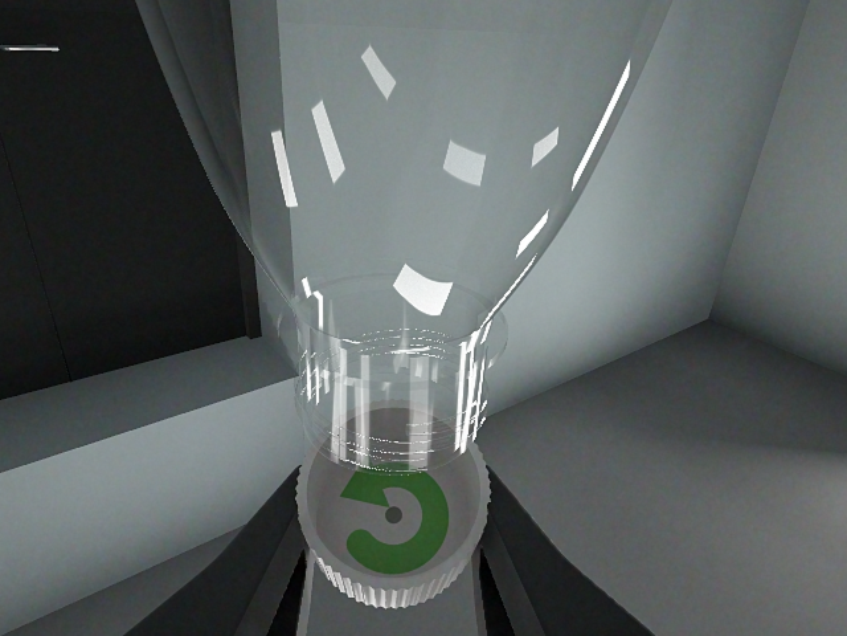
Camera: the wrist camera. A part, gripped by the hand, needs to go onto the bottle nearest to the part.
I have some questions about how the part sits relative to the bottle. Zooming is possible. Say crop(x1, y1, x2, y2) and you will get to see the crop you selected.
crop(230, 326, 540, 636)
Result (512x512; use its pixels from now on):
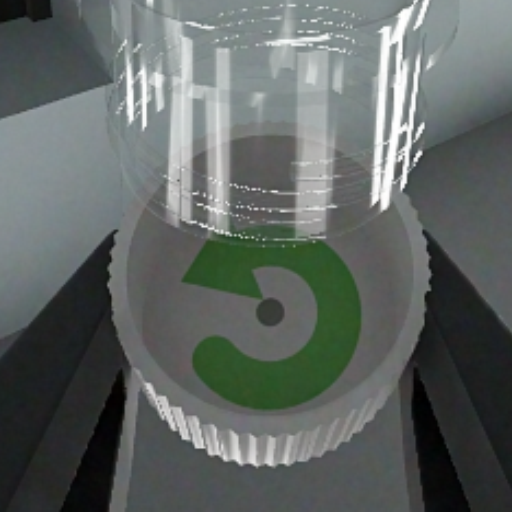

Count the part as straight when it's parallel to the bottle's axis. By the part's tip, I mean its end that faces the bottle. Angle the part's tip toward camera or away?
away

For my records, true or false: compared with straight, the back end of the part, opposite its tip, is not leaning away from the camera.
False

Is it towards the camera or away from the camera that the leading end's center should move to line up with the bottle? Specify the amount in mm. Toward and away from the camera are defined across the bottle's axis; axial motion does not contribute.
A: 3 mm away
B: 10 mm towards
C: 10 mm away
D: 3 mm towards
A

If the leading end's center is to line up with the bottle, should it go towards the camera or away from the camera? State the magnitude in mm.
away, 3 mm

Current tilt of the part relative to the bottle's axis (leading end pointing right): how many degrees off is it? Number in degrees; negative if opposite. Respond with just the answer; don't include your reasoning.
0
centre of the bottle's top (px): (267, 149)
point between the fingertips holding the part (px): (270, 268)
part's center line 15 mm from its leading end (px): (269, 311)
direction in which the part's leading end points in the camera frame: [0.05, -0.60, -0.80]
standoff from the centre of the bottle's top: 11 mm
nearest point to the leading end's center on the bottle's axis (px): (264, 239)
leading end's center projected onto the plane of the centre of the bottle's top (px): (274, 170)
